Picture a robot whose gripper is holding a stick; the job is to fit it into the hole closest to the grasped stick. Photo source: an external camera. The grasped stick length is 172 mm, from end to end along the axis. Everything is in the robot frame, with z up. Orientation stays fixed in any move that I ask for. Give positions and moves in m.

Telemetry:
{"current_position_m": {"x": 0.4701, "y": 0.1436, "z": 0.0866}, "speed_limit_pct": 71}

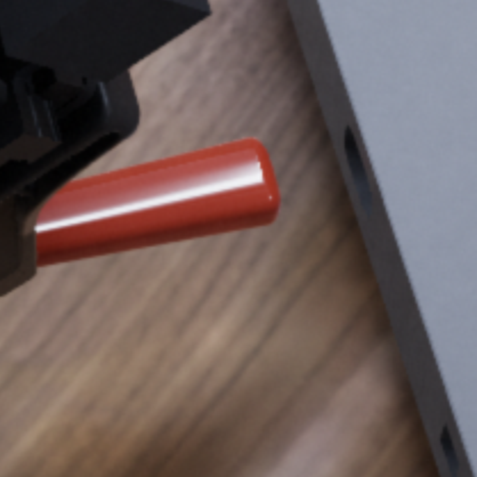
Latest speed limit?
71%

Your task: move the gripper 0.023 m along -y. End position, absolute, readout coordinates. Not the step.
{"x": 0.4701, "y": 0.1206, "z": 0.0866}
